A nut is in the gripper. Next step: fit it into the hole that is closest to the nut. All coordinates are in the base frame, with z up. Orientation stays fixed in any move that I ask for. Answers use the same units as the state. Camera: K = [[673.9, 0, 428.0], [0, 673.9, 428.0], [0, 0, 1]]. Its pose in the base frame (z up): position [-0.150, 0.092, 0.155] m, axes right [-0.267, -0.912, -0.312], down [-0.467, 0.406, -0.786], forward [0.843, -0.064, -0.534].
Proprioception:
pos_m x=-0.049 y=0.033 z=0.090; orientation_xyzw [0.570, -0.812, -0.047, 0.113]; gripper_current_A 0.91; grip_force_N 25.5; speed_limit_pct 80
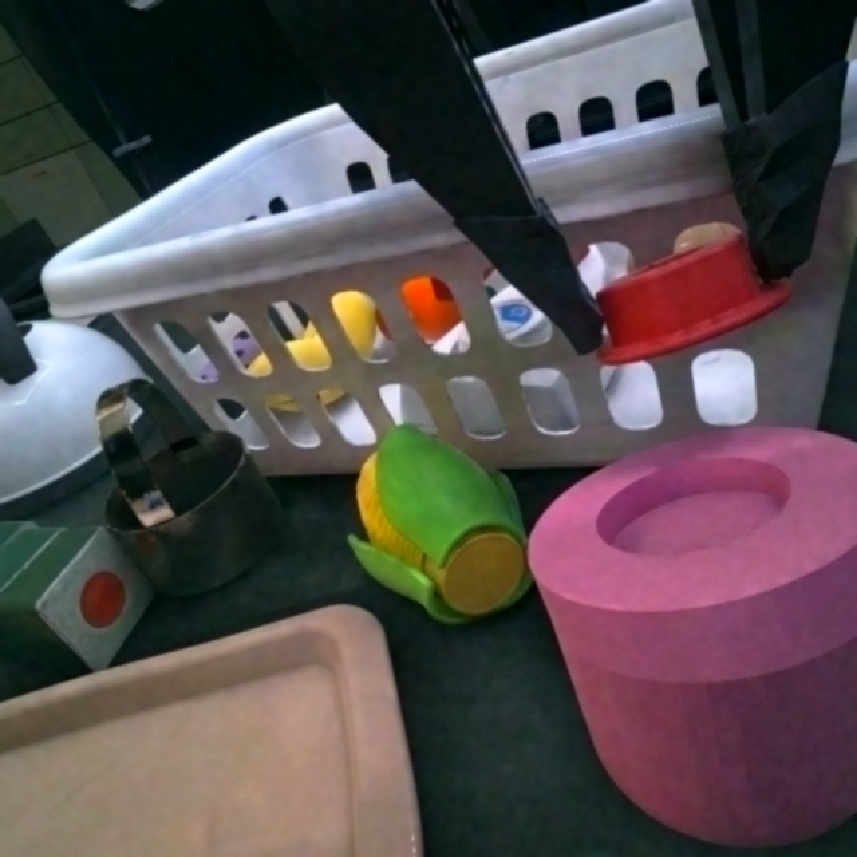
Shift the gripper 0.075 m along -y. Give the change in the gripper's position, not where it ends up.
x=0.000 y=-0.075 z=0.000
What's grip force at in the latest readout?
25.5 N
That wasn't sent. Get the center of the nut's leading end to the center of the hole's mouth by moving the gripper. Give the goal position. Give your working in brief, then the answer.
Now at x=-0.049 y=0.033 z=0.090
Move by x=-0.011 y=0.011 z=-0.029
x: -0.049 - 0.011 = -0.060
y: 0.033 + 0.011 = 0.044
z: 0.090 - 0.029 = 0.061
Answer: x=-0.060 y=0.044 z=0.061
